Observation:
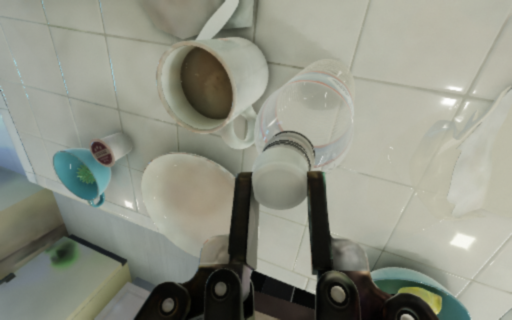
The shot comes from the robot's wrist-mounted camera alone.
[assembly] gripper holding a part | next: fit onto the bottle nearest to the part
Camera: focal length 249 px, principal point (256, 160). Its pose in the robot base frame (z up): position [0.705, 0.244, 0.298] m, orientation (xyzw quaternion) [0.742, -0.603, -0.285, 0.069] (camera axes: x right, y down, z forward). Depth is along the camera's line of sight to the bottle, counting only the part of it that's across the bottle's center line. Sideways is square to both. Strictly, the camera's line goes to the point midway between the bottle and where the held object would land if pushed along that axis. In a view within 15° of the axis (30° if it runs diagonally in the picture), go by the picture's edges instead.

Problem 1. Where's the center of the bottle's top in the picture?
(282, 168)

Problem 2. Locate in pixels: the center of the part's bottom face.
(279, 171)

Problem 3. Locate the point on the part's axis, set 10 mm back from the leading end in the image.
(279, 184)

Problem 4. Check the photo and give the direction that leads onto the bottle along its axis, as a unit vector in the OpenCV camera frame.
[0.34, -0.45, 0.83]

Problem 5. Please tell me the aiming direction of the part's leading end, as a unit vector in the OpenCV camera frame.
[0.11, -0.53, 0.84]

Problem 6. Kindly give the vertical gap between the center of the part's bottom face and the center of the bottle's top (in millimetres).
5.2

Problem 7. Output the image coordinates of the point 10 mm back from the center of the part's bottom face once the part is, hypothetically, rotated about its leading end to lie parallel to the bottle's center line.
(273, 182)

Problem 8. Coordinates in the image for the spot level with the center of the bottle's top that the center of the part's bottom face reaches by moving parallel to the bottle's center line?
(282, 166)

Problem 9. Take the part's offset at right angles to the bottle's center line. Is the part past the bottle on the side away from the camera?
No

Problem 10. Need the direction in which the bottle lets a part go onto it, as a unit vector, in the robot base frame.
[0.00, 0.00, -1.00]

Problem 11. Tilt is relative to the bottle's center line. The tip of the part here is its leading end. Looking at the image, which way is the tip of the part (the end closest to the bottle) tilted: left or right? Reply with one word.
left

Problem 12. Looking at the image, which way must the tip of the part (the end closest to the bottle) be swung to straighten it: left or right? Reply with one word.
right

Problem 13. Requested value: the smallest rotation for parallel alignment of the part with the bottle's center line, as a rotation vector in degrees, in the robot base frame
[-14, 2, 0]

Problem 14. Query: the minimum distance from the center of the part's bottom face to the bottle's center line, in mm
1.5
